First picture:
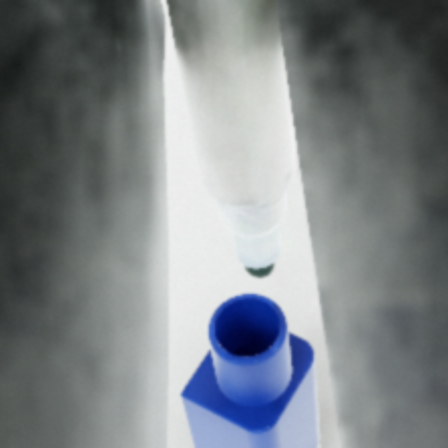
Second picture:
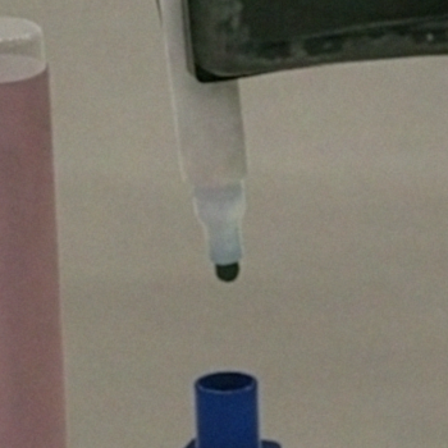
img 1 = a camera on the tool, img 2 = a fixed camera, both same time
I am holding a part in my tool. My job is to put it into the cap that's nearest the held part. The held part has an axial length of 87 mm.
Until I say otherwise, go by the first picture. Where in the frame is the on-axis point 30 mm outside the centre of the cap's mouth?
[222, 164]
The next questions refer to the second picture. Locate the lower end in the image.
[228, 282]
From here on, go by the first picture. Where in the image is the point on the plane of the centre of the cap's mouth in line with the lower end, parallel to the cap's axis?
[269, 337]
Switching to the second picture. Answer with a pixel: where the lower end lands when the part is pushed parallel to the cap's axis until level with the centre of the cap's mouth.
[232, 374]
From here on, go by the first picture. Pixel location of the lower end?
[261, 271]
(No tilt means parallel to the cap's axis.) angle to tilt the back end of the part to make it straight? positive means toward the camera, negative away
+5°
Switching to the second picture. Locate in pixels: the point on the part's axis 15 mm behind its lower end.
[216, 180]
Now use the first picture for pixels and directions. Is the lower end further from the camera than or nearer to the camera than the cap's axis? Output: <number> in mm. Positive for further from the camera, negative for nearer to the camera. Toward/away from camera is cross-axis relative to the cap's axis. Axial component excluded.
-2
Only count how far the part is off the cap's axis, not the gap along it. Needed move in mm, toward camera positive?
-2 mm
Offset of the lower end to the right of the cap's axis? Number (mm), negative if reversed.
2
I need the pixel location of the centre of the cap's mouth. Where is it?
[247, 326]
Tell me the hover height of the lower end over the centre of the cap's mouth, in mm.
14
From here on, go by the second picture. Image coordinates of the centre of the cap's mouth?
[225, 381]
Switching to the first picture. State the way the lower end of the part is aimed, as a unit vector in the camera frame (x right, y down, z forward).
[0.06, 0.75, 0.66]
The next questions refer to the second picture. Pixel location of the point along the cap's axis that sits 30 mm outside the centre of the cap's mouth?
[217, 174]
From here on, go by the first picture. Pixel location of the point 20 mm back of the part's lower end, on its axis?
[242, 138]
